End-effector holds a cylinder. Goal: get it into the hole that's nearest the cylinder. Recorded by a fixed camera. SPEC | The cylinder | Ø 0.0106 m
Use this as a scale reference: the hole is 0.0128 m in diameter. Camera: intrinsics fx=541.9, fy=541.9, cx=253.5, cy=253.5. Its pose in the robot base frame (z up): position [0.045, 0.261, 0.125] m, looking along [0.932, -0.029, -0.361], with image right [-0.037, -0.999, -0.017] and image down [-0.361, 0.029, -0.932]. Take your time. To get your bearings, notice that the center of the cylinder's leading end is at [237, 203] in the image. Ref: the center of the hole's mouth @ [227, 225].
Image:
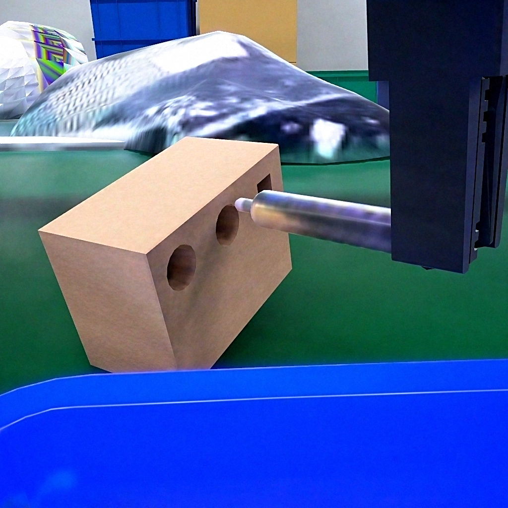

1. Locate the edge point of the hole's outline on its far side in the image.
[238, 226]
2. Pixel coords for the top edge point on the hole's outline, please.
[231, 203]
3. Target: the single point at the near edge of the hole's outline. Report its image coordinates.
[216, 224]
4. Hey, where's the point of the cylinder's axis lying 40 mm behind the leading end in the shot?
[356, 224]
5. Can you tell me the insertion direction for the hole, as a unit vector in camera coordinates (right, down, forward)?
[-0.86, -0.17, 0.48]
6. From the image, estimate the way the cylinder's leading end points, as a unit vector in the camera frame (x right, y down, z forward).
[-0.76, -0.19, 0.62]
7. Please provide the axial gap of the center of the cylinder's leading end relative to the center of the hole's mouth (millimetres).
2.2 mm
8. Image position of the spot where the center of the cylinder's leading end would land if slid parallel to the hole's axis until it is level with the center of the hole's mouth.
[231, 203]
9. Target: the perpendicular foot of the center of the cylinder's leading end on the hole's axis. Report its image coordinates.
[234, 226]
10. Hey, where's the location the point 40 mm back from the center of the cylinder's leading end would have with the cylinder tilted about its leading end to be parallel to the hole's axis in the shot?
[367, 223]
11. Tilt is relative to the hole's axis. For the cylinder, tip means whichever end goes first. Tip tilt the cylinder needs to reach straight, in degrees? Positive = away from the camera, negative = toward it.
-10°
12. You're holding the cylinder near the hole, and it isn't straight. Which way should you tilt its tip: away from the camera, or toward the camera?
toward
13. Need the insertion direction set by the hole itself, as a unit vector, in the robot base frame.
[0.54, 0.84, 0.00]
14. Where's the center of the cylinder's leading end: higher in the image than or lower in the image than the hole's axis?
Higher
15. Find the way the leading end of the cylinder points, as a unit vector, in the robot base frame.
[0.67, 0.74, -0.04]
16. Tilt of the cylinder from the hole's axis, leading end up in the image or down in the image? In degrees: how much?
Up, 1°
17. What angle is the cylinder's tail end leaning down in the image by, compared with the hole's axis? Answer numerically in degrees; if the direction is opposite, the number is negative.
1
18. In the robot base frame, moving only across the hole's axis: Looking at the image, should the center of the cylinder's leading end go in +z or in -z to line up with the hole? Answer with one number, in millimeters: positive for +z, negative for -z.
-6.4
